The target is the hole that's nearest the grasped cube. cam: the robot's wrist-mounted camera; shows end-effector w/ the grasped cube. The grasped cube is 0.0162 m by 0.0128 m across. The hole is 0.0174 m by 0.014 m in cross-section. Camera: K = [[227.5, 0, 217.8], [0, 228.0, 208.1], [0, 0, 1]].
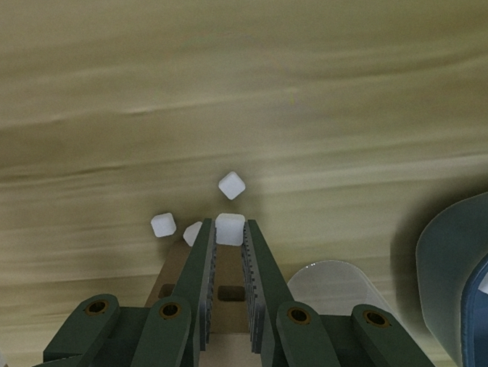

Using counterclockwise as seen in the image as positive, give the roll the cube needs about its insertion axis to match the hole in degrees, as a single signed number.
9
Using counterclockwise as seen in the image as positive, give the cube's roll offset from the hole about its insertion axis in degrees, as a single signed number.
-9
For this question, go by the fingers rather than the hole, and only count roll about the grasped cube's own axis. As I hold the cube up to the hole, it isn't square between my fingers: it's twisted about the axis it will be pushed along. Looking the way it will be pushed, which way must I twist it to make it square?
Counterclockwise
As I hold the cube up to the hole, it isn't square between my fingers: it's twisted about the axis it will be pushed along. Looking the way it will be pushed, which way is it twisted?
Clockwise
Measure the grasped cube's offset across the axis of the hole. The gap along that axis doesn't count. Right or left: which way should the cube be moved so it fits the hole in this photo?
right
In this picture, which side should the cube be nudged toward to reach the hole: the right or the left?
It should be nudged toward the right.
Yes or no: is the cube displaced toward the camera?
No
